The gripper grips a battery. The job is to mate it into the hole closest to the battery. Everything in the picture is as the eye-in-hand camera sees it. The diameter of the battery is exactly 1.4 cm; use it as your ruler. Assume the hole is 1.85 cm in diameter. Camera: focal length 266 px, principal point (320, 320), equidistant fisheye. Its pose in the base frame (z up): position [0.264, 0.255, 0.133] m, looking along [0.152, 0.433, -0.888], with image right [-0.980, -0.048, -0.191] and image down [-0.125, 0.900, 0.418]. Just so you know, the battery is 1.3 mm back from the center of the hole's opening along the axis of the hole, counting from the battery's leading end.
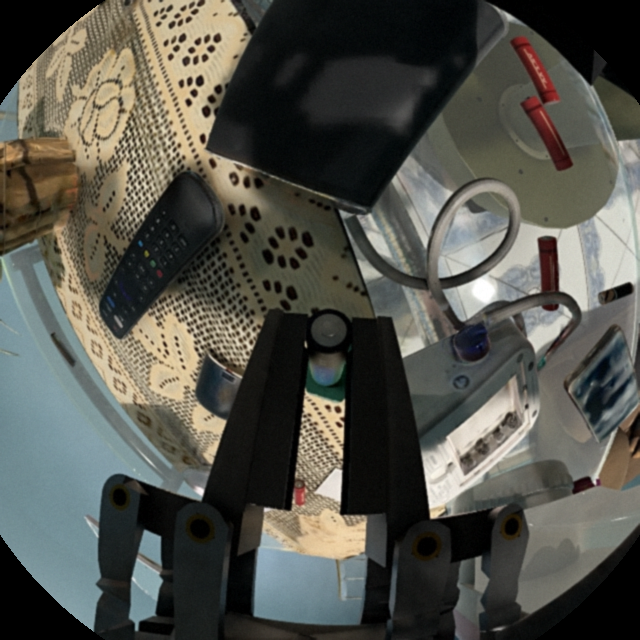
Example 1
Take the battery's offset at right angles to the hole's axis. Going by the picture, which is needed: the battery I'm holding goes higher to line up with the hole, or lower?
higher
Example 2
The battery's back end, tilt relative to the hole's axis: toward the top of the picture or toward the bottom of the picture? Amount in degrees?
6.0° up
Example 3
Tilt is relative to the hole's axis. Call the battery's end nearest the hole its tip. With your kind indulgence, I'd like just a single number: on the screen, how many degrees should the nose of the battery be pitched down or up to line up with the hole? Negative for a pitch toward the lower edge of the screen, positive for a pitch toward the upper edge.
+6.0°
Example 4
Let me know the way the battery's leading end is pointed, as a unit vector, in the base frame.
[0.08, 0.77, -0.63]
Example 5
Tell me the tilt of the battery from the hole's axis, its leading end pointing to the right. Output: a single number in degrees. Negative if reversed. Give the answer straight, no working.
-0.4
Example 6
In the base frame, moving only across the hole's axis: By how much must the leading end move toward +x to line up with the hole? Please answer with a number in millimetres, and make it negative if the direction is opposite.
-2.7
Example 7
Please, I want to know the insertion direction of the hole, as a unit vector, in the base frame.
[0.09, 0.70, -0.71]
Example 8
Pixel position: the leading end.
(326, 371)
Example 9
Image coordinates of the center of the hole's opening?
(332, 367)
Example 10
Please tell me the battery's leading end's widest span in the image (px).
31
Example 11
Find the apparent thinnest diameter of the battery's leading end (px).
29
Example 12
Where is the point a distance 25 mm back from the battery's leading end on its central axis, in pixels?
(327, 354)
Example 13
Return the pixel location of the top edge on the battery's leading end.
(326, 356)
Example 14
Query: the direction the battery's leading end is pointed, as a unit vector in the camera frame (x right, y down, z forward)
[0.01, 0.42, 0.91]
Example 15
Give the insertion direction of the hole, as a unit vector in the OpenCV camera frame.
[0.02, 0.32, 0.95]
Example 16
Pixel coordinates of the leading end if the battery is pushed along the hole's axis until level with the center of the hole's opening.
(326, 371)
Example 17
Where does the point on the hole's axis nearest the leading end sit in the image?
(332, 367)
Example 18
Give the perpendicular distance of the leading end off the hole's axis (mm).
3.4
